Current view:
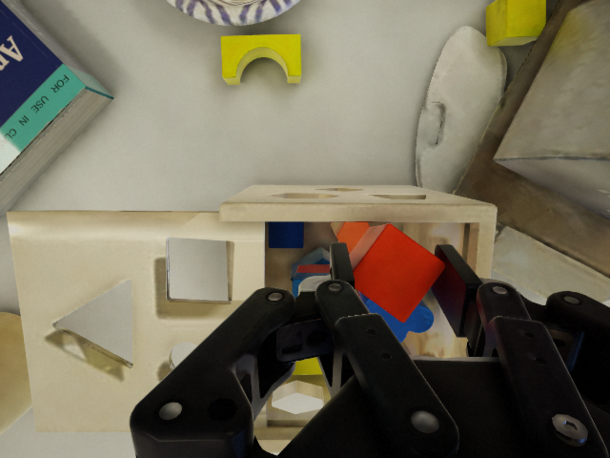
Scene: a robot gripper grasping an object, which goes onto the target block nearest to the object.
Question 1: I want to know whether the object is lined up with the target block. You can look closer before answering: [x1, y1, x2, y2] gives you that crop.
[310, 180, 460, 330]
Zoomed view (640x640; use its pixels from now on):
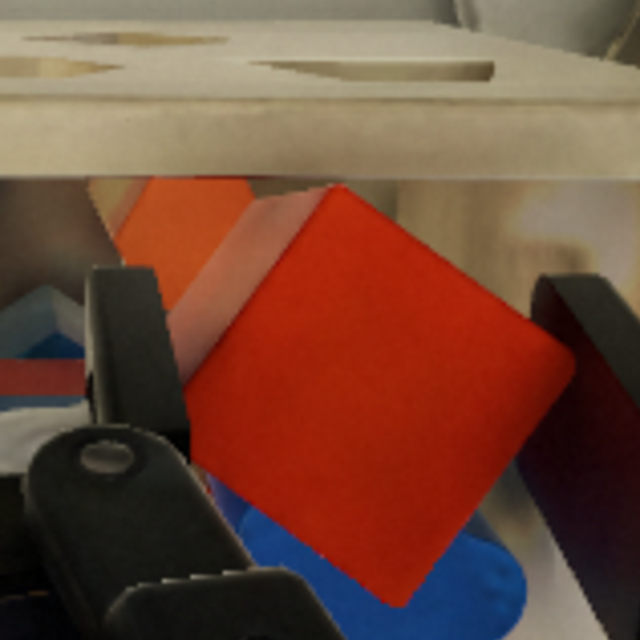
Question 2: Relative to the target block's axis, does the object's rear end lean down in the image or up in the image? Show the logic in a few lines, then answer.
Leading end at [279, 352]
50 mm back along its center line: [358, 387]
If it were straight, that would be at [379, 487]
The difference has a component of 97.0 px up in the image
At about 9.87 px/mm, that's 97.0 / 9.87 = 9.8 mm
Its rear end leans asin(9.8 / 50) = 11° that way, so its leading end points down in the image
So: up
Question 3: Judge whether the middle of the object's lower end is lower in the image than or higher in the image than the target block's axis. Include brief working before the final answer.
Leading end at [279, 352], target block at [196, 241]
Gap along the axis ≈ 66.1 mm
Pushed straight on, it lands at [201, 248]
Its miss has a component of 7.3 px down in the image
Scale that way ≈ 5.91 px/mm
Offset = 7.3 / 5.91 = 1.2 mm
So: lower
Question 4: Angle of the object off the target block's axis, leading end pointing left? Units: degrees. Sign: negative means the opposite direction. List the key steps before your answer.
Leading end at [279, 352]
50 mm back along its center line: [358, 387]
If it were straight, that would be at [379, 487]
The difference has a component of 21.9 px left
At about 10.16 px/mm, that's 21.9 / 10.16 = 2.2 mm
Its rear end leans asin(2.2 / 50) = 3° that way, so its leading end points right
So: -3
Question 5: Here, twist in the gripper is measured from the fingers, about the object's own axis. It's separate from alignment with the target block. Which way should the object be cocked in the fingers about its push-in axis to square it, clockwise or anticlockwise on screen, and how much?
anticlockwise, 35°
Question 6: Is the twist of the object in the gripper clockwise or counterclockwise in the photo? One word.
clockwise
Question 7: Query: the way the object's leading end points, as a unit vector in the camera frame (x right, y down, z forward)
[0.03, 0.02, 1.00]
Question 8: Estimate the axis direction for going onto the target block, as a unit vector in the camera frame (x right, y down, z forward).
[-0.02, -0.18, 0.98]
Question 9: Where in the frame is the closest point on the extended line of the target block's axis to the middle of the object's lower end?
[272, 343]
